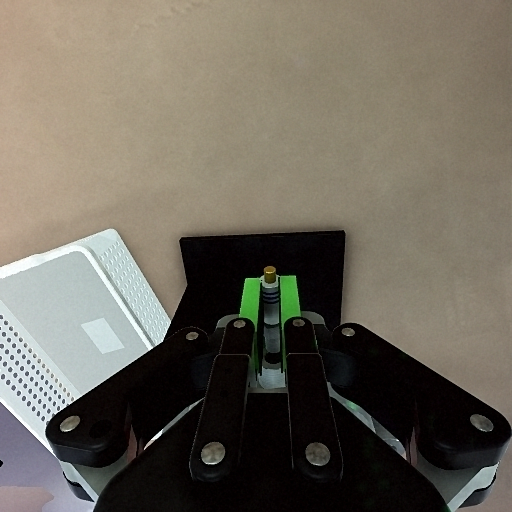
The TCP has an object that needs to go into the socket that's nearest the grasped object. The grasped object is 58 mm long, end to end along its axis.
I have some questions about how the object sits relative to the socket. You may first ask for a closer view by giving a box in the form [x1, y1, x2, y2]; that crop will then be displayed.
[230, 300, 330, 400]
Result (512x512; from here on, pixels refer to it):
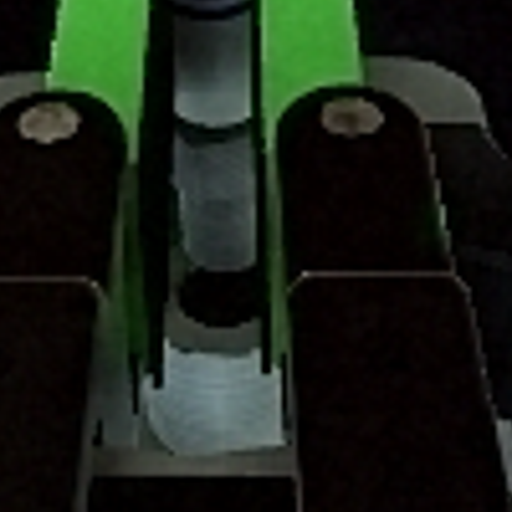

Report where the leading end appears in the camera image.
(226, 241)

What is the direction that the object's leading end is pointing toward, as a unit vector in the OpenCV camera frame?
[0.07, 0.83, 0.55]

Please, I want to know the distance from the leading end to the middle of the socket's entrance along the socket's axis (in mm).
3.5

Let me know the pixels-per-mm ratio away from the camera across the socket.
6.1

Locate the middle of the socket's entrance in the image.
(223, 292)

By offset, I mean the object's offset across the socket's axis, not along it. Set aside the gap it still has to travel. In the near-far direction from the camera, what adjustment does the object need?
Move it nearer the camera.

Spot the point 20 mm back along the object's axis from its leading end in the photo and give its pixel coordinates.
(218, 119)

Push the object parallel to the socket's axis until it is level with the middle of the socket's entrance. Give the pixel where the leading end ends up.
(227, 264)

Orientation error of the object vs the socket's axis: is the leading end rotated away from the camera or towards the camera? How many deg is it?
8° away

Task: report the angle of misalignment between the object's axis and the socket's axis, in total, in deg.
8
